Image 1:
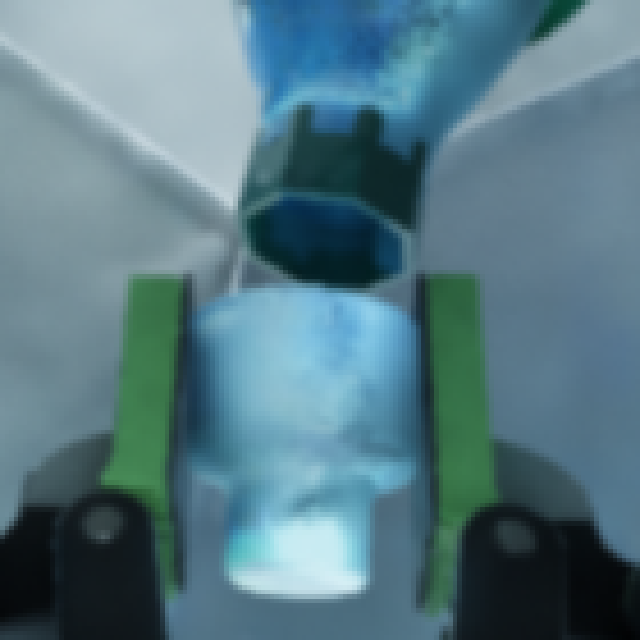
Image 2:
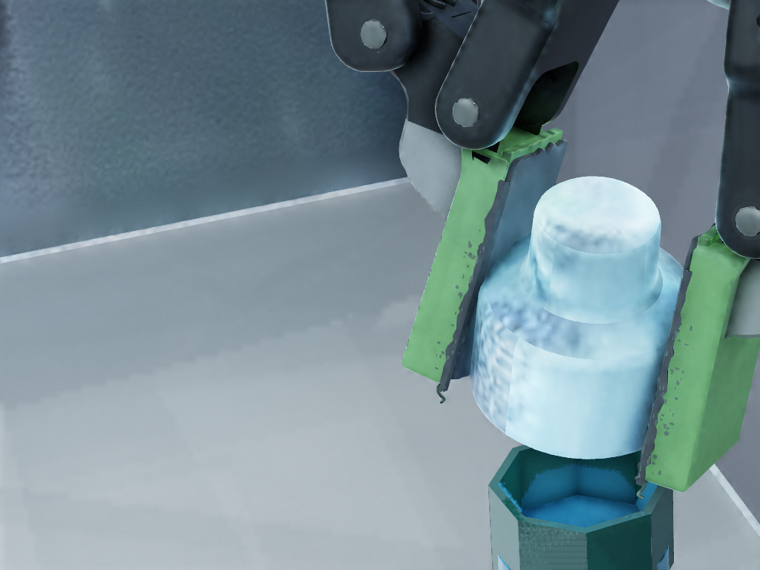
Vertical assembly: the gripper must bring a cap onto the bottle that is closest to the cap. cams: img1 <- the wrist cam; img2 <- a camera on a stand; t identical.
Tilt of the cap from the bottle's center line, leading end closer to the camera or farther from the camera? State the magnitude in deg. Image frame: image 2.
10 degrees farther

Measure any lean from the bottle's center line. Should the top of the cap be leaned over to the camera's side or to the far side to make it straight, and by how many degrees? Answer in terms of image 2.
To the far side, 10 degrees.

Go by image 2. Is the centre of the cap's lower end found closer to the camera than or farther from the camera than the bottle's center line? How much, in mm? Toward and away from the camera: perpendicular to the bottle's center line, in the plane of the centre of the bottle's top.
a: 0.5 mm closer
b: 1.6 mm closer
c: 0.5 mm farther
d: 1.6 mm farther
d

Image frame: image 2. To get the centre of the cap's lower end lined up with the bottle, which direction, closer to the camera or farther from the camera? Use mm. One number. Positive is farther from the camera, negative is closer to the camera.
-1.6

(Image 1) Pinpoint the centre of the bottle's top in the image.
(324, 245)

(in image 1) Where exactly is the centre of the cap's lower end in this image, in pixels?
(302, 331)

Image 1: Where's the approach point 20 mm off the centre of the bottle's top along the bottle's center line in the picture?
(300, 359)

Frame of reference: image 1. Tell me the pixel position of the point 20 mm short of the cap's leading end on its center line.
(299, 466)

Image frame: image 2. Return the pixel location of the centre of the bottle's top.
(580, 480)

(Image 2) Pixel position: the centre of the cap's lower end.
(579, 388)

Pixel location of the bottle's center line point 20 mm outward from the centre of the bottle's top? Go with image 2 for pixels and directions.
(576, 374)

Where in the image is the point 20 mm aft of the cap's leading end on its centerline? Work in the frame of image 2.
(589, 291)

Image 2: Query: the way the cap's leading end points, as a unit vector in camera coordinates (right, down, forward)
[-0.04, 0.77, 0.64]

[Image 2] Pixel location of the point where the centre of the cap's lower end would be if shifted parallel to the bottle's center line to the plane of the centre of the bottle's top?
(582, 474)

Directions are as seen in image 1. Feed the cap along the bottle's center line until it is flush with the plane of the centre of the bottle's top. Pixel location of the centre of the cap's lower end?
(322, 239)

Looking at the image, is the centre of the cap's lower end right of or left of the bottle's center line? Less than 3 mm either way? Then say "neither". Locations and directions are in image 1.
neither
